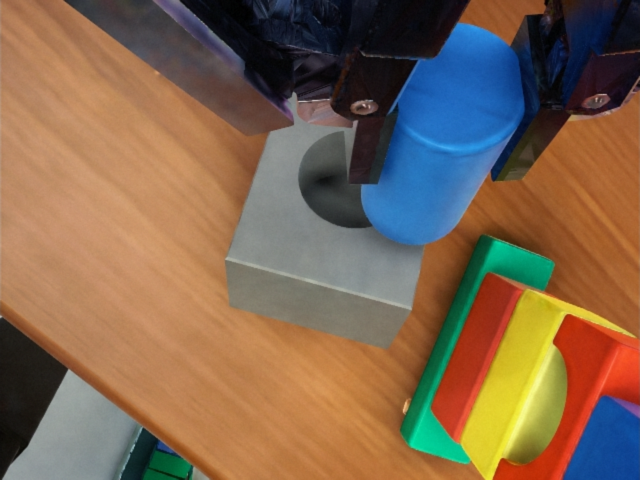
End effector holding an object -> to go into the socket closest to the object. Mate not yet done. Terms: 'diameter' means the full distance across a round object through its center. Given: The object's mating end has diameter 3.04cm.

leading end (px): (412, 195)
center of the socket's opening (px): (353, 177)
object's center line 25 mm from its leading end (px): (427, 158)
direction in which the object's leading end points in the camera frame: [-0.02, 0.30, 0.95]
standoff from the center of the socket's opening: 4 mm
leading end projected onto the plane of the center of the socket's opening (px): (410, 201)
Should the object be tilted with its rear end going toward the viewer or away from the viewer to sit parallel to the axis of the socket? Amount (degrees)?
8° away
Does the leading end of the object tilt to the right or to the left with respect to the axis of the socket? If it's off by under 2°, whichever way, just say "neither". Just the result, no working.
neither
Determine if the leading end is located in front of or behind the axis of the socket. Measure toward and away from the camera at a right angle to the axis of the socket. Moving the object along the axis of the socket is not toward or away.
in front
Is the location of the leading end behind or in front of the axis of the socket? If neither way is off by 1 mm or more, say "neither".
in front
